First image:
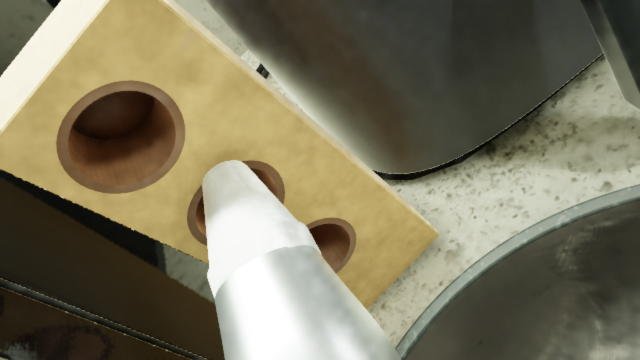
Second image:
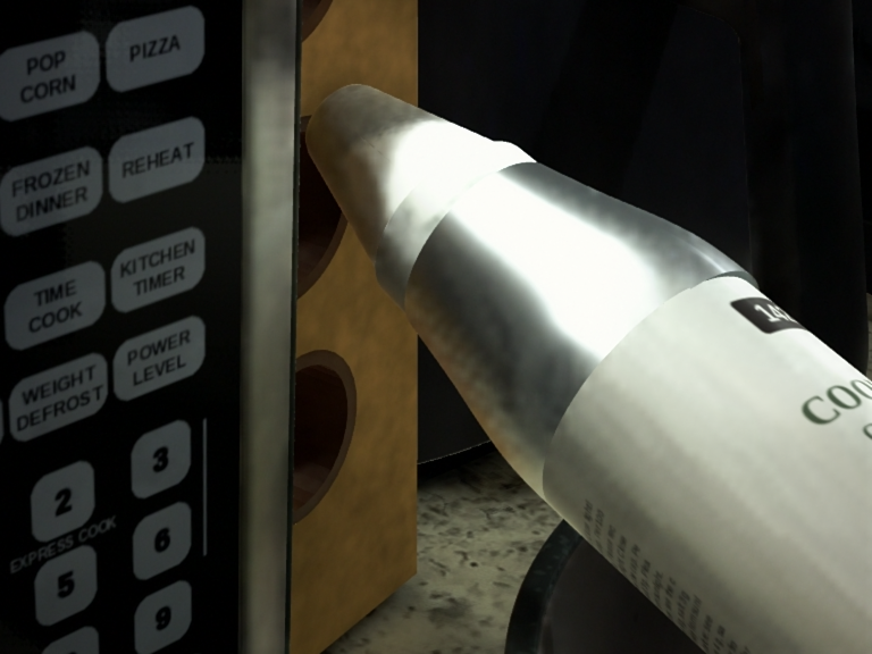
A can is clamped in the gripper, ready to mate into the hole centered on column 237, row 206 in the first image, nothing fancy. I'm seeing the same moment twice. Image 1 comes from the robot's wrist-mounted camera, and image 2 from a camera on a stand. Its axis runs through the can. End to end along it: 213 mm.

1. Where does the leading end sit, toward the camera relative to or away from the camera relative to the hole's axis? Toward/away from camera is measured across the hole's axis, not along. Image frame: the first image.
toward
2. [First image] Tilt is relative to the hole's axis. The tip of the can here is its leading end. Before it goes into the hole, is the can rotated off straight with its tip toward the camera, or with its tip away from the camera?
It's rotated with its tip toward the camera.
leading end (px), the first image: (223, 172)
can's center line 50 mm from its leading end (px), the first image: (274, 286)
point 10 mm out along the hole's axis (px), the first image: (246, 220)
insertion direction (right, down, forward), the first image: [-0.44, -0.52, 0.73]
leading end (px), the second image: (335, 115)
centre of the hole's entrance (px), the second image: (291, 212)
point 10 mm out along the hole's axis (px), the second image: (329, 225)
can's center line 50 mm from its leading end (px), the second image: (497, 257)
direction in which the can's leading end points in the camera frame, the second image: [-0.64, -0.59, 0.49]
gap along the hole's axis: 4.0 mm
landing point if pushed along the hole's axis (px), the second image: (319, 111)
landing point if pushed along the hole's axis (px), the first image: (220, 167)
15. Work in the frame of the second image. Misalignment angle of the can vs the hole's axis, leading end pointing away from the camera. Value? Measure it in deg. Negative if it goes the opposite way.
3
